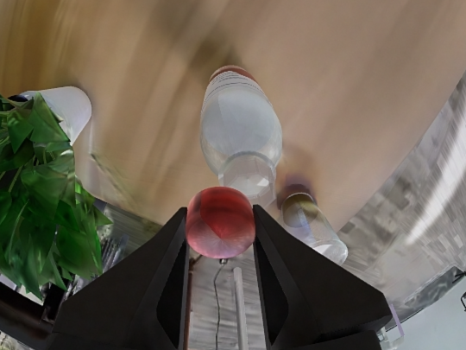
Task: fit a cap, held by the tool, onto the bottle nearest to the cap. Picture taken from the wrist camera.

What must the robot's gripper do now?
Shift the cap 15.5 mm right and 5.8 mm toward the camera. Then push it straight on.
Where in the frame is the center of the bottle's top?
(250, 194)
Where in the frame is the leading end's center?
(220, 212)
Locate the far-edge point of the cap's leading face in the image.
(223, 234)
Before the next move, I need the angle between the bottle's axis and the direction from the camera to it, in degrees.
39 deg
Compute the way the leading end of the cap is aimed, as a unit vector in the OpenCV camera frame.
[-0.03, -0.54, 0.84]
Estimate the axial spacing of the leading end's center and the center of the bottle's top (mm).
5.3 mm
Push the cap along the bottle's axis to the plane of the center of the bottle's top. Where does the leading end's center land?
(220, 205)
